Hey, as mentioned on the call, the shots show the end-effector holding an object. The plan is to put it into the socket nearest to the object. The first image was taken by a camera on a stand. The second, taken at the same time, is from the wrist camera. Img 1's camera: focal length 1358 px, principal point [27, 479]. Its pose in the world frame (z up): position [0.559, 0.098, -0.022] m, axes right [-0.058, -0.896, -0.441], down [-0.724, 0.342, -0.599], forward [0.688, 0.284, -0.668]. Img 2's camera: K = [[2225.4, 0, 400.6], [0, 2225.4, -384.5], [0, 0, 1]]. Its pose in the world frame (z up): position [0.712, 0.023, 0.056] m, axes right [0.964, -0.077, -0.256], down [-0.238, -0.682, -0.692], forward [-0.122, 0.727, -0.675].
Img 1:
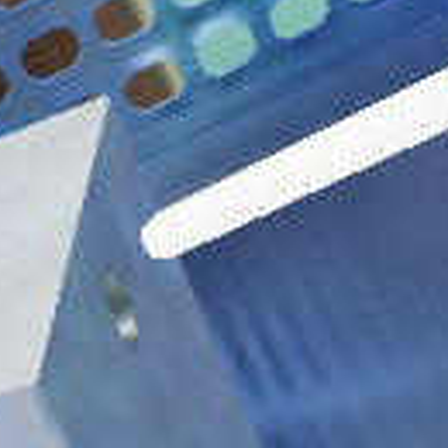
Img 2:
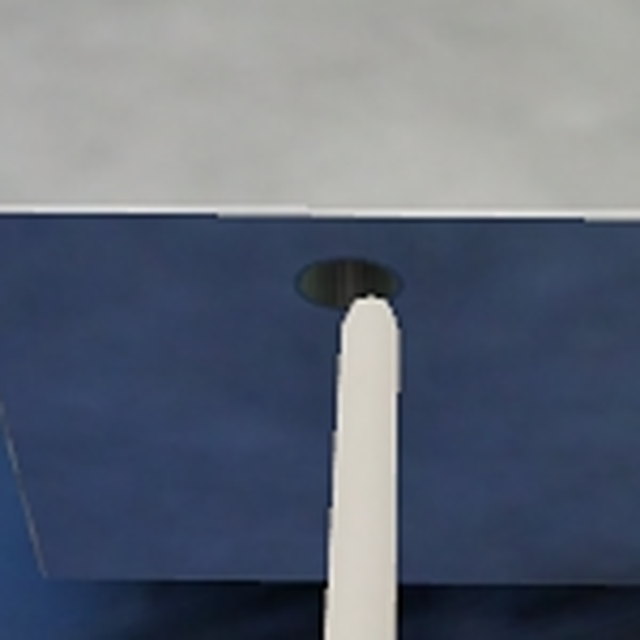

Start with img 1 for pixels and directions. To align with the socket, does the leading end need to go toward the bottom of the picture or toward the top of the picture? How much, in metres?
down, 0.0056 m
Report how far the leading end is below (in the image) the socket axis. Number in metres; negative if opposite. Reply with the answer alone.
-0.0056
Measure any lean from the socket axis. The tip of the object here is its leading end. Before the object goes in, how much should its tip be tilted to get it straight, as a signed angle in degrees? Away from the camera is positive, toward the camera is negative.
-3.0°
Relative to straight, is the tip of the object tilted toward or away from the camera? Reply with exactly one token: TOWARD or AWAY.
AWAY
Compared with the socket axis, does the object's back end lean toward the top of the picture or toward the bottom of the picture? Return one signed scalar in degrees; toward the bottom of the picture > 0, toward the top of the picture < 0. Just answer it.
-5.7
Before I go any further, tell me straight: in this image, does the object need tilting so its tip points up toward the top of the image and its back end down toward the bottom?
Yes
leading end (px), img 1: [148, 243]
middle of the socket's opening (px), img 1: [121, 310]
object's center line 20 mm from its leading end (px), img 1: [328, 156]
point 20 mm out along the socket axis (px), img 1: [304, 246]
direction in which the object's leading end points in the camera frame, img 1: [-0.84, 0.36, 0.40]
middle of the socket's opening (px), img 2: [348, 284]
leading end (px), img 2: [370, 309]
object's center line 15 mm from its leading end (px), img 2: [365, 476]
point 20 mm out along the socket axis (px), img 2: [341, 514]
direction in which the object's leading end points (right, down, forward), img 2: [0.02, -0.62, 0.79]
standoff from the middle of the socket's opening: 0.0051 m
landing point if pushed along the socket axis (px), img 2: [372, 253]
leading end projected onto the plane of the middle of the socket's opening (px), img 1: [103, 259]
